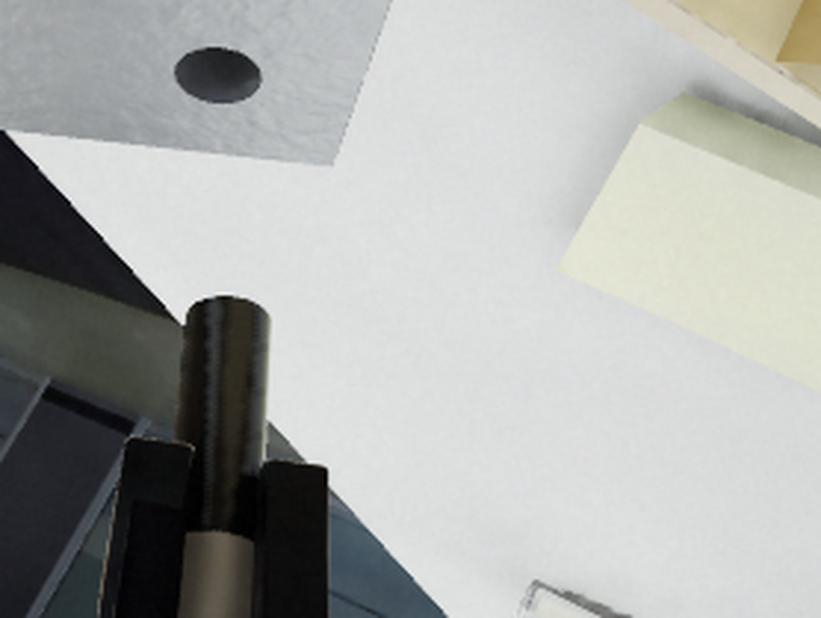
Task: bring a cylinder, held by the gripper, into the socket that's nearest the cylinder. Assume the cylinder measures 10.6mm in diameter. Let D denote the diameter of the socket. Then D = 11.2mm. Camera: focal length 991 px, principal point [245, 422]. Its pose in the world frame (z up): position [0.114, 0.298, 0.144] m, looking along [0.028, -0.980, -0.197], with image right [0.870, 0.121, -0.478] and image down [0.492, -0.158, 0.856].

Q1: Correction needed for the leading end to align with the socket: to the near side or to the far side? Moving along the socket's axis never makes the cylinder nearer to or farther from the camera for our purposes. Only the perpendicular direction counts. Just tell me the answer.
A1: near side
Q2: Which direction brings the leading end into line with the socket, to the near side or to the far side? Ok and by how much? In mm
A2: 4 mm to the near side
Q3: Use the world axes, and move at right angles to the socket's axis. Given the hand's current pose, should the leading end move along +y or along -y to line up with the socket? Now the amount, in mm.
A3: 3 mm +y
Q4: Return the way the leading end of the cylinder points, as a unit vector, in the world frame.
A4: [-0.38, -0.29, -0.88]
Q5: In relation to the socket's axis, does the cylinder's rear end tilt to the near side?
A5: yes
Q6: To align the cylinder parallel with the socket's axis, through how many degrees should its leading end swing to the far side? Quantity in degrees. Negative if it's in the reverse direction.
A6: -8
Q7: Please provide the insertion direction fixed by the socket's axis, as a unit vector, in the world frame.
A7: [-0.41, -0.15, -0.90]
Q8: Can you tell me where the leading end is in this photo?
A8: [228, 318]
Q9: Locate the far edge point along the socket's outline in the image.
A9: [216, 103]
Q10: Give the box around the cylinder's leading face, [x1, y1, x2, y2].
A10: [185, 294, 272, 341]
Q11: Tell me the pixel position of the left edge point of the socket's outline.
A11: [174, 72]
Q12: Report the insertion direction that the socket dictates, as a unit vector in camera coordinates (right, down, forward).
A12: [0.06, -0.95, 0.31]
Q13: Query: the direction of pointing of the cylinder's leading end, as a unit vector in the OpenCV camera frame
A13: [0.05, -0.89, 0.45]
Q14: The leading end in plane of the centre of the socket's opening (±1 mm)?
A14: no
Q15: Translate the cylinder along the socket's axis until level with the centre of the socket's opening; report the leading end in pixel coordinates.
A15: [243, 96]
